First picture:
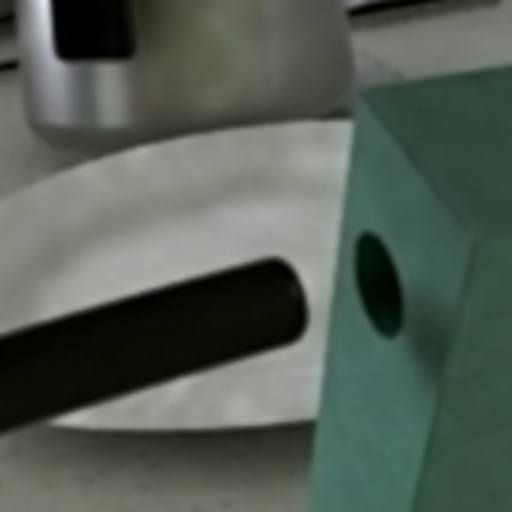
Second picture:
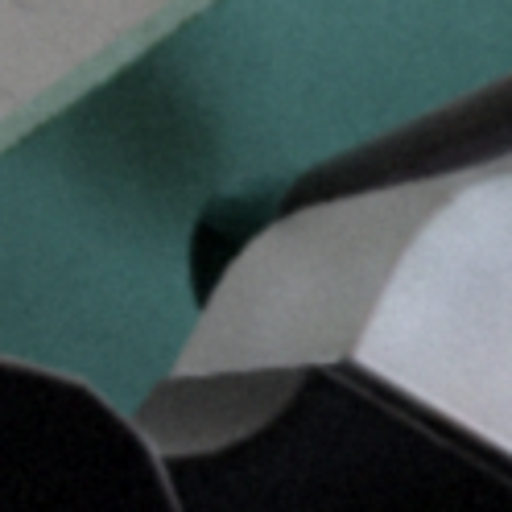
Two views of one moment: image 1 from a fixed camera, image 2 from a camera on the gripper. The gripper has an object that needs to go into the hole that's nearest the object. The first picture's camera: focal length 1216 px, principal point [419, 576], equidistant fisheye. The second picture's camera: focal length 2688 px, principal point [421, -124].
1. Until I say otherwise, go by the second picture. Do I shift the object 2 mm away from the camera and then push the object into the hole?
Yes. It's already straight, so go ahead.
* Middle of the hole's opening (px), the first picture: [378, 285]
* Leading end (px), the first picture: [295, 296]
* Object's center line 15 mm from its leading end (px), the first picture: [172, 331]
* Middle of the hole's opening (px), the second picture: [284, 268]
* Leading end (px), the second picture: [338, 250]
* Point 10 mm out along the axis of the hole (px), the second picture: [360, 241]
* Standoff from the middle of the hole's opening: 11 mm
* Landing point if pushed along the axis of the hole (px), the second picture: [254, 280]
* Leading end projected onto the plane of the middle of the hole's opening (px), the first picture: [382, 275]
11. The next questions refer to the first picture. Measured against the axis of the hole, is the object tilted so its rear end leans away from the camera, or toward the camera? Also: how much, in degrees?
1 degree toward
